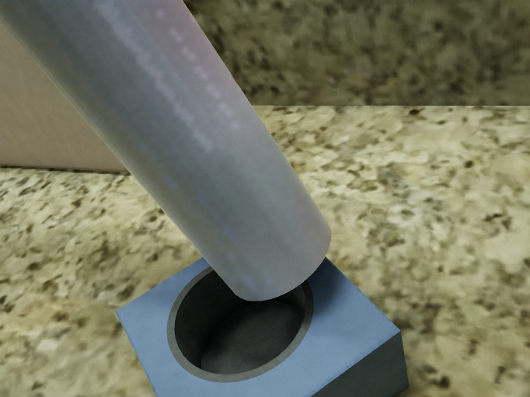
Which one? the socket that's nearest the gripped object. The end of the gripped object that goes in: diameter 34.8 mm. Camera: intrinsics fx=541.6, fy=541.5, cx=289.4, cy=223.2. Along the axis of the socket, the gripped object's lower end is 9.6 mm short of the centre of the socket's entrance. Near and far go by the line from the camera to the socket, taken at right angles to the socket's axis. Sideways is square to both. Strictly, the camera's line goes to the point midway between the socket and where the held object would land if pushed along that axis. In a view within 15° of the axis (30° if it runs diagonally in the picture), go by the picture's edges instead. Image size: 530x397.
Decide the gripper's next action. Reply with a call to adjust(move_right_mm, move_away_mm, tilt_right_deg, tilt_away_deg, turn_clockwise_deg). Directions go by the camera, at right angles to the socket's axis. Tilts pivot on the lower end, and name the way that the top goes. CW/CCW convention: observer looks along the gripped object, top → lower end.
adjust(-18.1, -4.0, 13, -15, 0)

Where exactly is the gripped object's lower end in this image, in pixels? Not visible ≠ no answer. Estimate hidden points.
(282, 258)

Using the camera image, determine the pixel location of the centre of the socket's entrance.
(238, 312)

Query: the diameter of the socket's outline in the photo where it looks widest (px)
137 px

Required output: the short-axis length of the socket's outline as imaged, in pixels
107 px

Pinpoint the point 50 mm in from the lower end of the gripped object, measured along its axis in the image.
(179, 123)

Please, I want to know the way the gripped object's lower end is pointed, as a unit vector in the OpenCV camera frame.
[0.50, 0.70, 0.50]

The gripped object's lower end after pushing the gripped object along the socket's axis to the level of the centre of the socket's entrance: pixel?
(289, 278)

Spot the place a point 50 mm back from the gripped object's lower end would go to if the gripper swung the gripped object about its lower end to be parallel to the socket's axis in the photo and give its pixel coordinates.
(230, 120)
